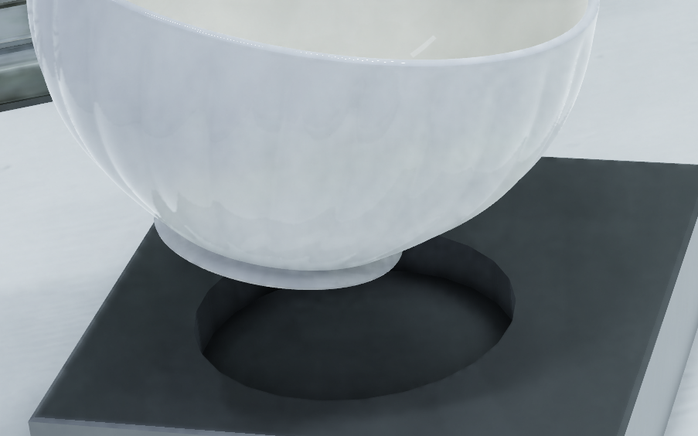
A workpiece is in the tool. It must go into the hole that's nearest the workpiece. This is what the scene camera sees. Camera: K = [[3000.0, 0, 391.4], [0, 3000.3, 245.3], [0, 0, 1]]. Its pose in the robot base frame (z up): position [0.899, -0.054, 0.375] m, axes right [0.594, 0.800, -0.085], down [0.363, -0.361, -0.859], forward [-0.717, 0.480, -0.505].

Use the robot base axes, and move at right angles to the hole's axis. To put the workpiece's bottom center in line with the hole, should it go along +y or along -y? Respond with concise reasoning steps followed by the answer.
Move right ≈ 14.7 mm, along [0.53, 0.85, 0.00]
Move farther from the camera ≈ -1.6 mm, along [-0.85, 0.53, 0.00]
y: 14.7 × 0.85 + -1.6 × 0.53 = 11.6 mm
Answer: +y
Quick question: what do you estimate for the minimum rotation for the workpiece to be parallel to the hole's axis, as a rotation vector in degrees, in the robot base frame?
[14, -3, 0]
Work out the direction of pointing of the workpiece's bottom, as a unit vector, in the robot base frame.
[-0.06, -0.24, -0.97]
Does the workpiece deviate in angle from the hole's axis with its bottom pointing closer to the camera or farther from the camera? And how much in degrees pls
Closer, 5°
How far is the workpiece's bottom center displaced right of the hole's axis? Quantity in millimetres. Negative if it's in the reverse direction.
-14.7
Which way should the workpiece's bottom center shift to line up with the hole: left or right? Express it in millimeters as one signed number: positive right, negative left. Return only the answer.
14.7
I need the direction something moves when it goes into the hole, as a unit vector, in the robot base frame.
[0.00, 0.00, -1.00]
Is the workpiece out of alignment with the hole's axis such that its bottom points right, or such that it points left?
Left
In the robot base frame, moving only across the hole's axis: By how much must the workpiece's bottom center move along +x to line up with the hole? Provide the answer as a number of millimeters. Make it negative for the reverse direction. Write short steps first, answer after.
Move right ≈ 14.7 mm, along [0.53, 0.85, 0.00]
Move farther from the camera ≈ -1.6 mm, along [-0.85, 0.53, 0.00]
x: 14.7 × 0.53 + -1.6 × -0.85 = 9.2 mm
Answer: 9.2
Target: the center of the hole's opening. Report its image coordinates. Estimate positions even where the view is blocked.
[354, 310]
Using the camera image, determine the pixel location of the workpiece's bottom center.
[278, 234]
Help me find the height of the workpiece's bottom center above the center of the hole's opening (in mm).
20.7 mm
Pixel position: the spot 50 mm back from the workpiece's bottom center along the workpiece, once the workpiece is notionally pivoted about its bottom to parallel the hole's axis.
[253, 29]
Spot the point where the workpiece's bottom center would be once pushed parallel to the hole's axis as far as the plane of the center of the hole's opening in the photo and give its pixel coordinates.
[288, 314]
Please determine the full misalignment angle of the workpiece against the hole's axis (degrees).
14°
